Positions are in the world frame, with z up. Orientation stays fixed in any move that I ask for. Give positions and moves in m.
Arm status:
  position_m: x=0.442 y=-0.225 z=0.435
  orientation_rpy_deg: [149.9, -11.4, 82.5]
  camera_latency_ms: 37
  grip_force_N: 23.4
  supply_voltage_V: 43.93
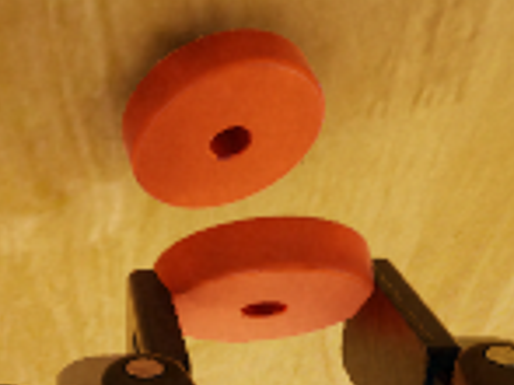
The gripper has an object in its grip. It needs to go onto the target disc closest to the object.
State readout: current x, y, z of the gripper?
x=0.442 y=-0.225 z=0.435
